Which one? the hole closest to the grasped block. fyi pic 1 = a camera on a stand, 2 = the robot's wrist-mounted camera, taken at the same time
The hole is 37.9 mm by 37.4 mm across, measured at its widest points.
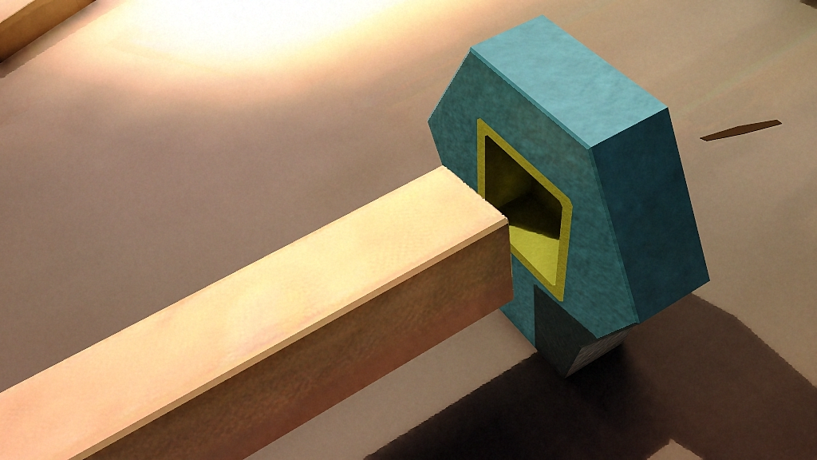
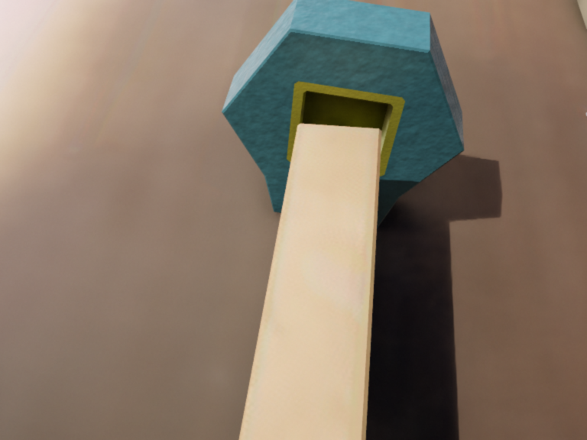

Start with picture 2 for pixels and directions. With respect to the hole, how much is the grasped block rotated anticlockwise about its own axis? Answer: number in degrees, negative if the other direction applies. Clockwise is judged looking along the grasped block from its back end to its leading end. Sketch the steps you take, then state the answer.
Across its leading end, its midline runs from (298, 152) to (378, 158)
Matched to the hole, that would run from (298, 149) to (378, 161)
So it's rolled about 6° anticlockwise
Answer: +6
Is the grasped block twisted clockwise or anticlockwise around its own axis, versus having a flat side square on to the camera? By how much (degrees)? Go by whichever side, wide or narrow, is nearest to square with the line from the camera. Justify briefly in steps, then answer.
Across its leading end, its midline runs from (298, 152) to (378, 158)
Square to the camera, that would run from (298, 151) to (378, 160)
So it's rolled about 3° anticlockwise
Answer: anticlockwise, 3 degrees
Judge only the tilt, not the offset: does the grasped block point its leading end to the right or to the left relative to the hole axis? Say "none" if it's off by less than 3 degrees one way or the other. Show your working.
Leading end at (338, 155)
50 mm back along its center line: (327, 250)
If it were straight, that would be at (325, 249)
The difference has a component of 2.0 px to the right
At about 2.74 px/mm, that's 2.0 / 2.74 = 0.7 mm
Its back end leans asin(0.7 / 50) = 1° that way, so its leading end points to the left
Answer: none
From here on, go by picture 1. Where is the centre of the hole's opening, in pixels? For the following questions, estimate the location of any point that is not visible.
(520, 211)
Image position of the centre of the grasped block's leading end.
(479, 231)
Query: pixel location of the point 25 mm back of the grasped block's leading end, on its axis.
(411, 269)
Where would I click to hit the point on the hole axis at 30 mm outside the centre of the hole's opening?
(440, 253)
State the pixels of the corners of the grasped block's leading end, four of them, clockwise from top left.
(442, 162), (510, 218), (515, 300), (452, 242)
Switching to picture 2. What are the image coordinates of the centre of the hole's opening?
(342, 131)
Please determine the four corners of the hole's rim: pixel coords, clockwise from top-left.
(303, 90), (393, 104), (376, 169), (295, 156)
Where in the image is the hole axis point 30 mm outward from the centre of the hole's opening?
(335, 181)
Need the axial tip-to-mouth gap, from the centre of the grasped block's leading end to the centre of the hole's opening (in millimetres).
15.5 mm
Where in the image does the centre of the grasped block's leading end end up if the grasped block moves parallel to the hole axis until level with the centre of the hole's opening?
(341, 131)
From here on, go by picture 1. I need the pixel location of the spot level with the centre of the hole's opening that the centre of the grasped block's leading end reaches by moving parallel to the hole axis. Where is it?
(519, 210)
